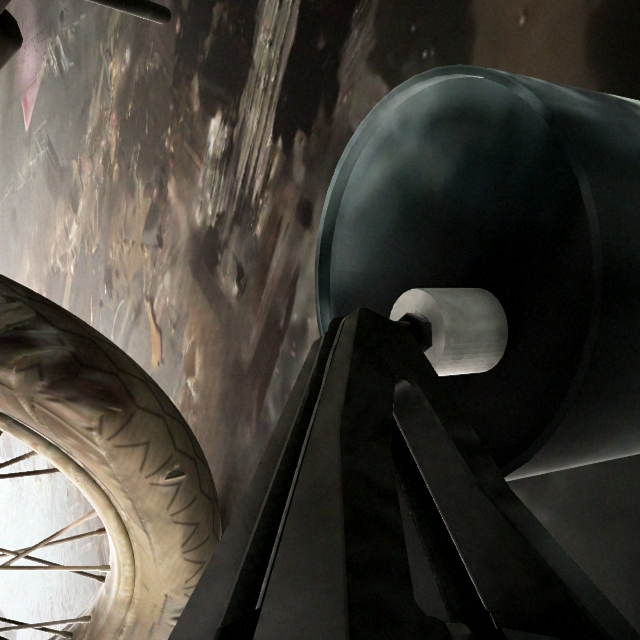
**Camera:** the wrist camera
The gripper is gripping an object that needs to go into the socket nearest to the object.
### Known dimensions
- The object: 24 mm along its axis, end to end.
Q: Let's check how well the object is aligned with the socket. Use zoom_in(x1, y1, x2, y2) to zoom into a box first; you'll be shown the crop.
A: zoom_in(300, 210, 520, 430)
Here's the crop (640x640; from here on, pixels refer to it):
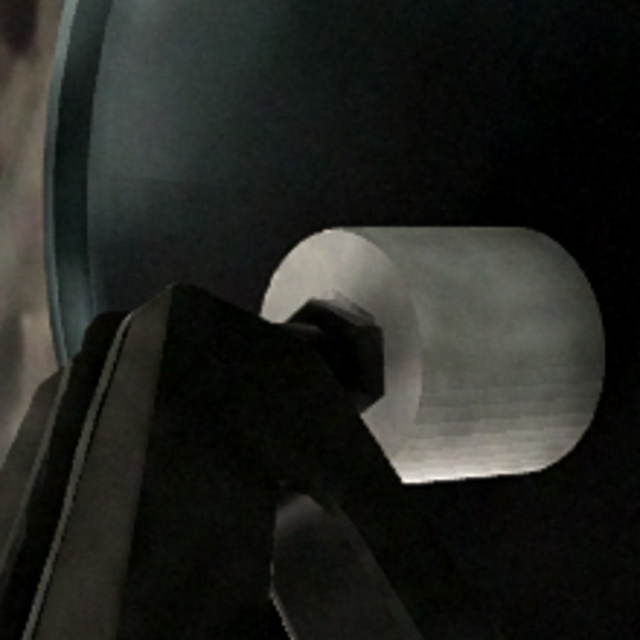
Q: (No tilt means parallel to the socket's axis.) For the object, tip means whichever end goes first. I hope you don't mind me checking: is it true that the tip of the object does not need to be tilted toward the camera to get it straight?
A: No
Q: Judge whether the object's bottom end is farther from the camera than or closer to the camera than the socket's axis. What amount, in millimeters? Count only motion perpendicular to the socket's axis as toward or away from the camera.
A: closer, 2.8 mm
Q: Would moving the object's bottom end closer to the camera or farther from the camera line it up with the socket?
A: farther
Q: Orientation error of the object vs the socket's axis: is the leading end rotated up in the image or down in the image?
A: down
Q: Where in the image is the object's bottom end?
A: (343, 365)
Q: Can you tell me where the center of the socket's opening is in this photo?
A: (335, 358)
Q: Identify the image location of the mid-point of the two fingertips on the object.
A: (187, 363)
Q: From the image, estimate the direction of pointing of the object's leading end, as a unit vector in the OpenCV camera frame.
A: [0.72, 0.04, 0.70]
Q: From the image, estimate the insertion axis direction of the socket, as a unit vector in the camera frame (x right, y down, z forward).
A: [0.84, -0.03, 0.54]
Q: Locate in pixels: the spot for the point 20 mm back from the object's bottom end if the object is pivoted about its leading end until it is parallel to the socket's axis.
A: (108, 377)
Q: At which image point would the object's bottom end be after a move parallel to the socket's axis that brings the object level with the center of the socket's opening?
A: (361, 364)
